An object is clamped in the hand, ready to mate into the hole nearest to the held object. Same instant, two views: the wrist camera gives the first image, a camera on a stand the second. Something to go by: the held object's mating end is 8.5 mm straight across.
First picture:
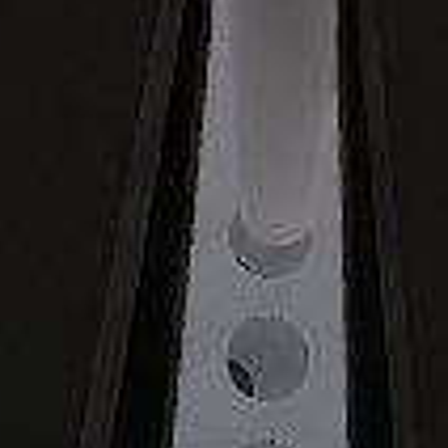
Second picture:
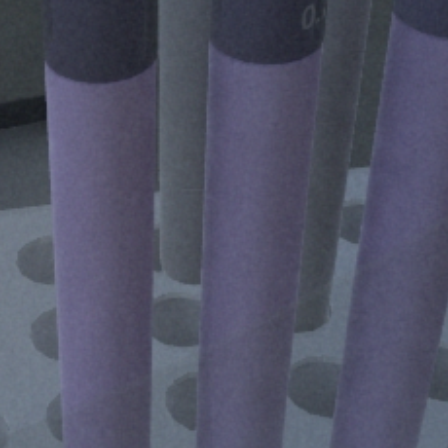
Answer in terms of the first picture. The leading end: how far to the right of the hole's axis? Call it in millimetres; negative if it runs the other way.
-0.2
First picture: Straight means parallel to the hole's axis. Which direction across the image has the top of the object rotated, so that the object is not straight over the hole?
Left
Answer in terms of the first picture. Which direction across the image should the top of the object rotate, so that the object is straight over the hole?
Right
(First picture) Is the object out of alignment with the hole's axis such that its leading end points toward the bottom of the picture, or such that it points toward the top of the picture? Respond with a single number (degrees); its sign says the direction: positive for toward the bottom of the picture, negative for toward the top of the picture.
1
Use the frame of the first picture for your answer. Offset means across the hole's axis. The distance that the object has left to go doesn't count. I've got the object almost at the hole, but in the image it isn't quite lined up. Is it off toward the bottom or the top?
top
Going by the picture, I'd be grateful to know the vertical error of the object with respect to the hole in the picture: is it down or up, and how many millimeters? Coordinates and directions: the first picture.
Up, 1.6 mm
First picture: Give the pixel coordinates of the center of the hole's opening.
[270, 236]
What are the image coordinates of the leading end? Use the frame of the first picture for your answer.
[278, 210]
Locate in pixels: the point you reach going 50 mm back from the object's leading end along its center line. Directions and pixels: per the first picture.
[279, 99]
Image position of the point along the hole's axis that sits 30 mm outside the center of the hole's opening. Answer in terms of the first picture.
[315, 186]
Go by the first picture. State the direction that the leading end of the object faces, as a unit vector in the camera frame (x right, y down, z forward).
[-0.03, 0.37, 0.93]
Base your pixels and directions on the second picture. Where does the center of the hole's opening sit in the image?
[181, 318]
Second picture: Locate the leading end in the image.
[196, 270]
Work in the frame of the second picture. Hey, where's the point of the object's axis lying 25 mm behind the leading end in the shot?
[198, 76]
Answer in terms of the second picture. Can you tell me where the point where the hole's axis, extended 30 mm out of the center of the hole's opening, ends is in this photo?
[189, 115]
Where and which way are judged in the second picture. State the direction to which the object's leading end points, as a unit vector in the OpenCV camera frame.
[0.06, 0.86, 0.50]
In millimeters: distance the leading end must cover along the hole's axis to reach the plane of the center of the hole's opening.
7.4 mm
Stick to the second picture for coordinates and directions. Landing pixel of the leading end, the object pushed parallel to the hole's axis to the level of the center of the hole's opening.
[194, 315]
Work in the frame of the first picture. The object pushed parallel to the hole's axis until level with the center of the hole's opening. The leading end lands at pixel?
[268, 222]
